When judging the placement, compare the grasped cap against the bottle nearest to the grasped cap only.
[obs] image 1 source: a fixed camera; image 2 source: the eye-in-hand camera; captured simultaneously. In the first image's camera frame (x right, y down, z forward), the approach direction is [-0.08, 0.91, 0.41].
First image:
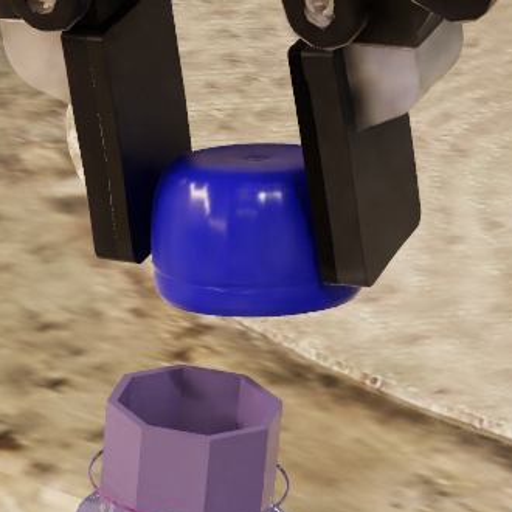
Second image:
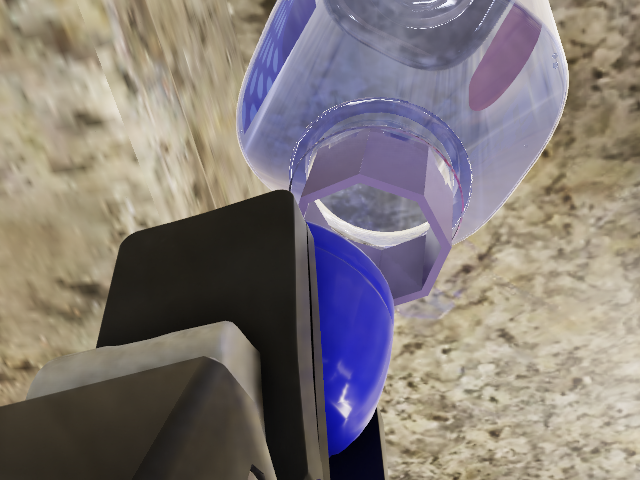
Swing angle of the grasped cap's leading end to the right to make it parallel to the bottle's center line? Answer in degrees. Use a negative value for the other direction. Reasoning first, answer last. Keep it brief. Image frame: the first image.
Leading end at (260, 293)
20 mm back along its center line: (256, 161)
If it were straight, that would be at (272, 167)
The difference has a component of 15.6 px to the left
At about 6.81 px/mm, that's 15.6 / 6.81 = 2.3 mm
Its back end leans asin(2.3 / 20) = 7° that way, so its leading end points to the right
Answer: -7

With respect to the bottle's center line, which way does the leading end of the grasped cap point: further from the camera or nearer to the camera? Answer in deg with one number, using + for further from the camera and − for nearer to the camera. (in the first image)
-9

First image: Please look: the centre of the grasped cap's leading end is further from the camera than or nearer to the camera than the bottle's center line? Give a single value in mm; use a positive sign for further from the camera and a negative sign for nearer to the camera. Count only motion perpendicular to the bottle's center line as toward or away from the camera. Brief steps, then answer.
The first image: leading end at (260, 293), bottle at (195, 401)
The second image: leading end at (286, 289), bottle at (366, 247)
Let g be the gap along the axis, d the offset away from the first image's camera, and s the offset to the right in the first image
s ≈ 8.1 mm
In the first image it looks 16.8 mm out along the axis: 0.91 g + 0.42 d = 16.8
In the second image it looks -9.9 mm across the axis (right is positive): -0.68 d - 0.73 s = -9.9
Solving: g = 15.8 mm, d = 5.9 mm
Answer: 5.9

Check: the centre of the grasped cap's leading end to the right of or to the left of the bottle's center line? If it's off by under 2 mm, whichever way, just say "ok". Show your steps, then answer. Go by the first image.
Leading end at (260, 293), bottle at (195, 401)
Gap along the axis ≈ 15.9 mm
Pushed straight on, it lands at (251, 390)
Its miss has a component of 54.2 px to the right
Scale that way ≈ 6.66 px/mm
Offset = 54.2 / 6.66 = 8.1 mm
Answer: Right
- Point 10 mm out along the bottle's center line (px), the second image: (358, 285)
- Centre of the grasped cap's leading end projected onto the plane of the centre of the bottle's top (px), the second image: (306, 228)

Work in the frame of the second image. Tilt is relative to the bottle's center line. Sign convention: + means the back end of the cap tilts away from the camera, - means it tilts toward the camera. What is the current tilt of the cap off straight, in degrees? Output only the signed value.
+11

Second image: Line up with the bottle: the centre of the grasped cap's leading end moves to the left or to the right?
Right

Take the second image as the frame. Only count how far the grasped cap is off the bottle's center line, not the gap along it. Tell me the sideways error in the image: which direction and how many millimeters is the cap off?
Left, 9.9 mm

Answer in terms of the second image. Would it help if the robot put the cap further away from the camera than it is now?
Yes

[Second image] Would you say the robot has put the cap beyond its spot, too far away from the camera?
No
